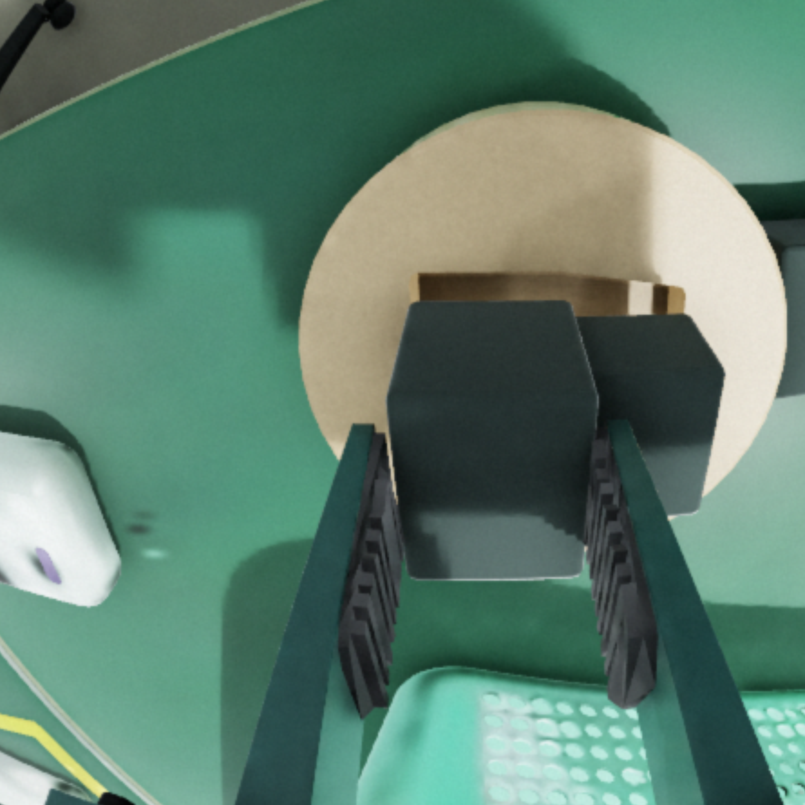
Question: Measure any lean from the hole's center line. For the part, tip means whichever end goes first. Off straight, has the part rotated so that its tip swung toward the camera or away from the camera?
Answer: Toward the camera
